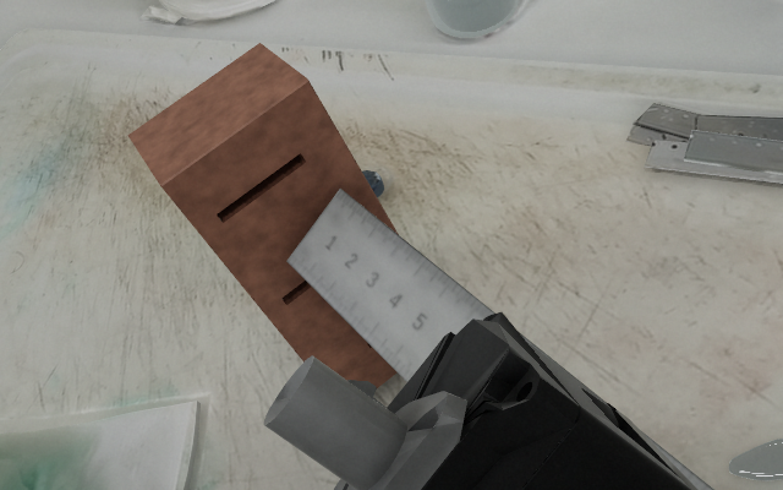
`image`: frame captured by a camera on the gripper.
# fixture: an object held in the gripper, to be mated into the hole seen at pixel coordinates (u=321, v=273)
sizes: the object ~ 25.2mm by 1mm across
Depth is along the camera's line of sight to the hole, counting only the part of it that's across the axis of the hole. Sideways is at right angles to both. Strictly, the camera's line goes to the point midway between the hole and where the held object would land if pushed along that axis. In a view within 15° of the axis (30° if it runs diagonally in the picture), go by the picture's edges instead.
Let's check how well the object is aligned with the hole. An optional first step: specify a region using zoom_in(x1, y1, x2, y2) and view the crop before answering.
zoom_in(140, 10, 480, 350)
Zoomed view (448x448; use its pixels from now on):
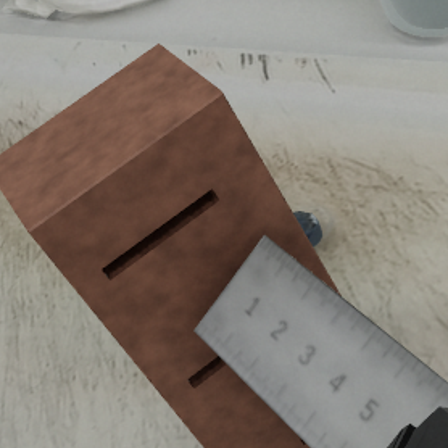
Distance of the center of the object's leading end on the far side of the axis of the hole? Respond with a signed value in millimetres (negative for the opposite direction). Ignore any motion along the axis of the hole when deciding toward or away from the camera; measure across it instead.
-17.1
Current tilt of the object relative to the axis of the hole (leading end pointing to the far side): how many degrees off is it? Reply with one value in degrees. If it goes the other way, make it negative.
-7
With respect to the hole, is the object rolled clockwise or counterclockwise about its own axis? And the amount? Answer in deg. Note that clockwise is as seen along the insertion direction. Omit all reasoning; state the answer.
Counterclockwise, 19°
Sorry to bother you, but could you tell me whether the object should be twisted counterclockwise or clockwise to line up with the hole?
Clockwise
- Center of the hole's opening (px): (240, 346)
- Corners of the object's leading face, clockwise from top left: (263, 234), (266, 236), (196, 331), (193, 330)
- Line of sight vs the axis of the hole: 39°
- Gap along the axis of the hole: 3.2 mm
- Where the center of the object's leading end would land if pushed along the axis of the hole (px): (224, 277)
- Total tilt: 8°
